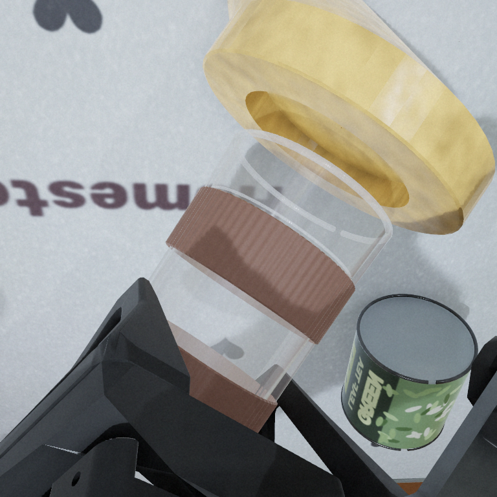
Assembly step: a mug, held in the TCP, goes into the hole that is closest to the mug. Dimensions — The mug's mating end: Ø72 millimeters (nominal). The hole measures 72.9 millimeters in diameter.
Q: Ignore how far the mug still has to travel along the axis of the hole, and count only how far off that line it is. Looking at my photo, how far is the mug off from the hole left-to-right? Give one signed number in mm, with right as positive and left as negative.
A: +3.3 mm
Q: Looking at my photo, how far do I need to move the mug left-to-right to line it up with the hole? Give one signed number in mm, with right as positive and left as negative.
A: -3.3 mm
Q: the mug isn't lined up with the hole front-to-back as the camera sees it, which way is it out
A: back, away from the camera
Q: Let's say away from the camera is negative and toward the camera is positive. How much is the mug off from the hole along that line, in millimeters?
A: -4.5 mm
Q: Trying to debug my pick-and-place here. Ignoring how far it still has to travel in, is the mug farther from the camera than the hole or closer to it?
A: Farther
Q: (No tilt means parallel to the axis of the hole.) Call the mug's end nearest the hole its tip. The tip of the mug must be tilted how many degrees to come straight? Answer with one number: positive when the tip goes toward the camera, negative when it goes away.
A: +5°
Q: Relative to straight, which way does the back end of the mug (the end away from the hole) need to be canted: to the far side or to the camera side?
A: Far side
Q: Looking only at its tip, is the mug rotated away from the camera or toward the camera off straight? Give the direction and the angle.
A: Away from the camera, 5°
